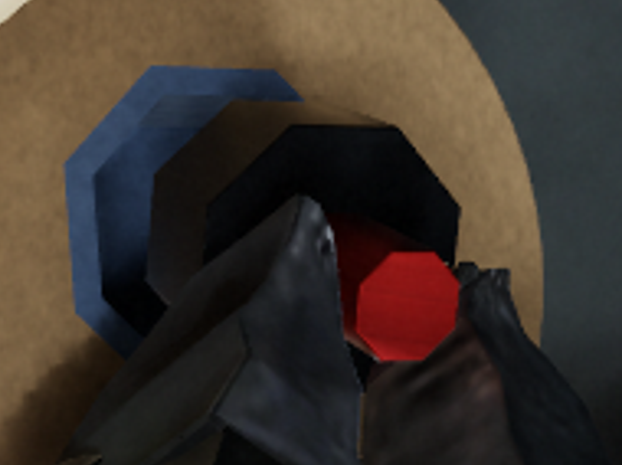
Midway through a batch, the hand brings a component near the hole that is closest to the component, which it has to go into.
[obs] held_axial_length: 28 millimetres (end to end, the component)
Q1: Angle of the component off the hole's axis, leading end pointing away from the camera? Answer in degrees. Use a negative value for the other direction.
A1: 13

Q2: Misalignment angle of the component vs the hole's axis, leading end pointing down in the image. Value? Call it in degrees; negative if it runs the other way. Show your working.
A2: Leading end at (269, 227)
20 mm back along its center line: (362, 280)
If it were straight, that would be at (385, 185)
The difference has a component of 80.6 px down in the image
At about 12.13 px/mm, that's 80.6 / 12.13 = 6.6 mm
Its rear end leans asin(6.6 / 20) = 19° that way, so its leading end points up in the image
Final answer: -19
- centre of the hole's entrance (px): (229, 234)
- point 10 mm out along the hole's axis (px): (279, 216)
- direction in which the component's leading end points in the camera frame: [-0.36, -0.19, 0.92]
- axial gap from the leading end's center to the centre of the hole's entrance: 7.3 mm
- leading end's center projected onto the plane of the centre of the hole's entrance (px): (233, 240)
